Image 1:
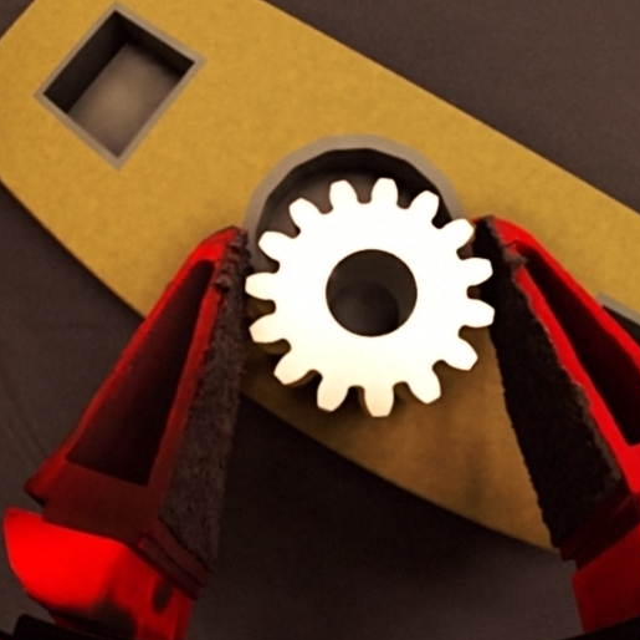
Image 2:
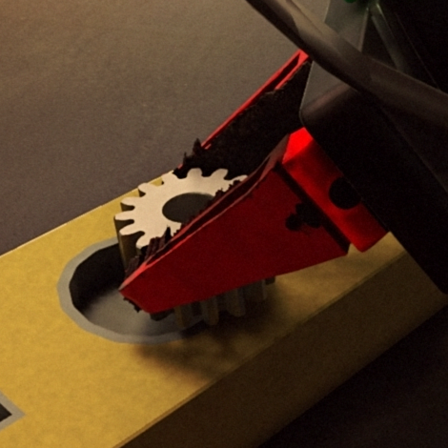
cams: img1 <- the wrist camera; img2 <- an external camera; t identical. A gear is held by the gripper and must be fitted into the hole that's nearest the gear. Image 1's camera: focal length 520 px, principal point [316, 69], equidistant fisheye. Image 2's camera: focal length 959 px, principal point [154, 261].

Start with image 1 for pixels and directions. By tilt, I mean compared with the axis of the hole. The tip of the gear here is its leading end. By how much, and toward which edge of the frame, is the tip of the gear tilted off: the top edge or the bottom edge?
9° toward the bottom edge
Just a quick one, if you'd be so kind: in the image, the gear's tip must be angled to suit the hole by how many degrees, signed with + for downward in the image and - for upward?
-9°
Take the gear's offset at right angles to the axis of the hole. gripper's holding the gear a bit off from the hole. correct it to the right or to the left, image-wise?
to the left
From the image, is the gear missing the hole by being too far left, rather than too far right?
No
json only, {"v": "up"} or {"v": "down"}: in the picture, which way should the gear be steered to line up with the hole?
{"v": "up"}
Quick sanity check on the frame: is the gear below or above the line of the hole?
Below
